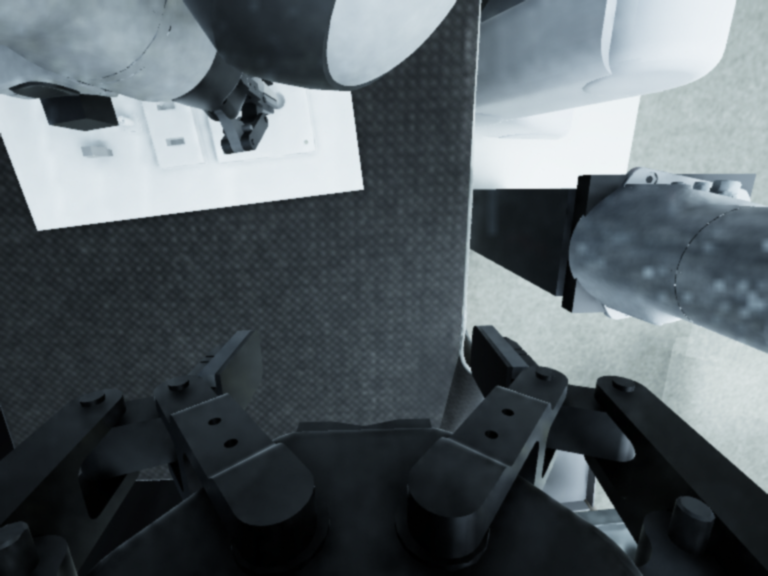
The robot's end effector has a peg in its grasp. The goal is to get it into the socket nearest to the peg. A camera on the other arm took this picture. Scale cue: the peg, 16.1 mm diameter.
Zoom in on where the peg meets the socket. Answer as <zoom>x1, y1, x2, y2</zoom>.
<zoom>220, 50, 320, 150</zoom>
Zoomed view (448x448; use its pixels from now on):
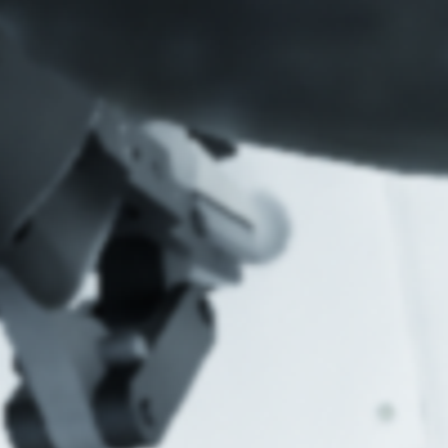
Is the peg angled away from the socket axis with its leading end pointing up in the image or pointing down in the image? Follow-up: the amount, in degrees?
0°
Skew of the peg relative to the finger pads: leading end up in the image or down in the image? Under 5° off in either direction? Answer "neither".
neither
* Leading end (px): (225, 221)
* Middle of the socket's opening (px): (253, 225)
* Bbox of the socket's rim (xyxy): [218, 186, 289, 264]
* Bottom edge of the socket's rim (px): (256, 264)
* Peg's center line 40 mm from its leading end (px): (175, 174)
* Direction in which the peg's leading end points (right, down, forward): [-0.04, -0.25, 0.97]
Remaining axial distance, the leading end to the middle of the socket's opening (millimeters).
Can't tell exactly at this size: probably 0 to 17 mm. A closer look would settle it.
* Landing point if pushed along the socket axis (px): (228, 224)
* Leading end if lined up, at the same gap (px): (250, 222)
